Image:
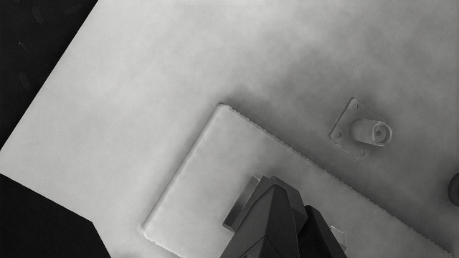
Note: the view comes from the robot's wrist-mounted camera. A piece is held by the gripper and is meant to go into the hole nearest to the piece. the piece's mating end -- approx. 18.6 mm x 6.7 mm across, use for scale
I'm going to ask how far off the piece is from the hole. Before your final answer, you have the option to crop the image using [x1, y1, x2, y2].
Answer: [200, 158, 300, 258]
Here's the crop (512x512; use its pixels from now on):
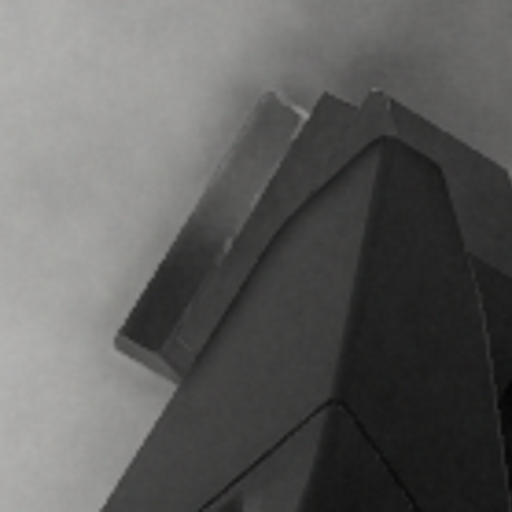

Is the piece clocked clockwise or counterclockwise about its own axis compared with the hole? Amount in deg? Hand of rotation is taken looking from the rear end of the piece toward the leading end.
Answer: counterclockwise, 0.5°

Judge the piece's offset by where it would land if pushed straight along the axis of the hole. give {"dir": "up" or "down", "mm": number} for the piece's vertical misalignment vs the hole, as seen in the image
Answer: {"dir": "up", "mm": 0.8}

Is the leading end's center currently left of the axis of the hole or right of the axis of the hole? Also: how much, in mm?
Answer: right, 2.8 mm

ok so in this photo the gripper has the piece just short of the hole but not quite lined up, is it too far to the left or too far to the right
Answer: too far to the right

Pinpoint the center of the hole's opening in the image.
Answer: [237, 243]

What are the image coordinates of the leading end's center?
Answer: [291, 238]

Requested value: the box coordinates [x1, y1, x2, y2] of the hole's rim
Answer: [112, 89, 359, 397]

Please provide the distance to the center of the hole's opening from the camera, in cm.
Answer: 18.6 cm

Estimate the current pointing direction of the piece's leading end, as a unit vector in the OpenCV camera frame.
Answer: [-0.30, -0.10, 0.95]

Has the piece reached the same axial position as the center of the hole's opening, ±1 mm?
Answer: no

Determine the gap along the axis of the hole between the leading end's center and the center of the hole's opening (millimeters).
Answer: 2.7 mm

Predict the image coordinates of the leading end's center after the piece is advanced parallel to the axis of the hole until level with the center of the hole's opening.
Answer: [276, 229]

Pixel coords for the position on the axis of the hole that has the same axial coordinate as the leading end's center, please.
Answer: [250, 253]

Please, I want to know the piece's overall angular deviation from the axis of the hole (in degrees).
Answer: 0.4°
